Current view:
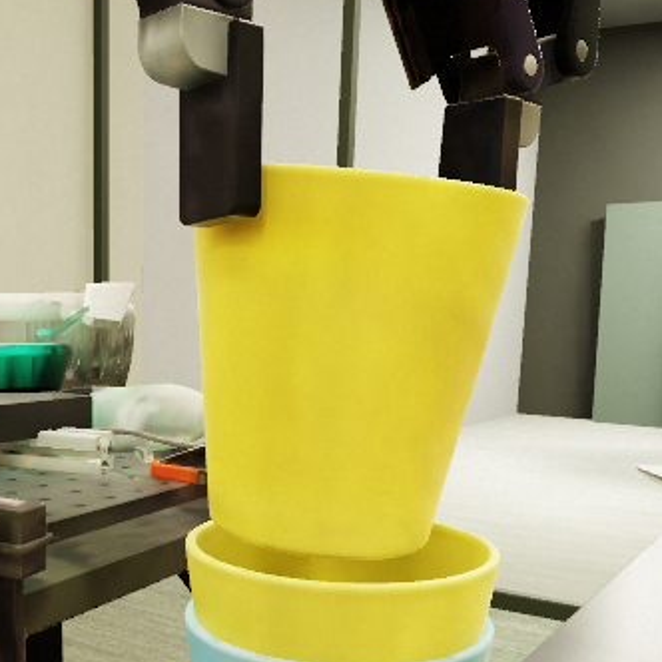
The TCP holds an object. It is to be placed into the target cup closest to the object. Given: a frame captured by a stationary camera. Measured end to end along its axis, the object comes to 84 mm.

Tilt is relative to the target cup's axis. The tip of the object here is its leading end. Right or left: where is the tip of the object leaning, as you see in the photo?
left
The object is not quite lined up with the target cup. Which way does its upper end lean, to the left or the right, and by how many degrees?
To the right, 4°
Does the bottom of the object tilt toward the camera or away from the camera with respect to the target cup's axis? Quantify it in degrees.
away, 2°
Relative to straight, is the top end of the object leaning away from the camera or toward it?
It leans 2 degrees toward the camera.
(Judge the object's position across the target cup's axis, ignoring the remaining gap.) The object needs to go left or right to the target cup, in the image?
Right
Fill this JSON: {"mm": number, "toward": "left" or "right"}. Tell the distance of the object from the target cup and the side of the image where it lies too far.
{"mm": 6.1, "toward": "left"}
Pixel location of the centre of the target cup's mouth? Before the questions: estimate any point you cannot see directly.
[340, 541]
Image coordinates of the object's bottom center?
[317, 527]
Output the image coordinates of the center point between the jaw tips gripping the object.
[356, 277]
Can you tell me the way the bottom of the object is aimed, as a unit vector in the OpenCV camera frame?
[-0.10, 0.97, 0.23]
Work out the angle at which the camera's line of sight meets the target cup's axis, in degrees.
76°
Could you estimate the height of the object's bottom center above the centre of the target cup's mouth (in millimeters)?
3.0 mm
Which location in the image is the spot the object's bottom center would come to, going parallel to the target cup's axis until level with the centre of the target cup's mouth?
[317, 539]
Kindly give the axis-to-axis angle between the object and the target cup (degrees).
5°
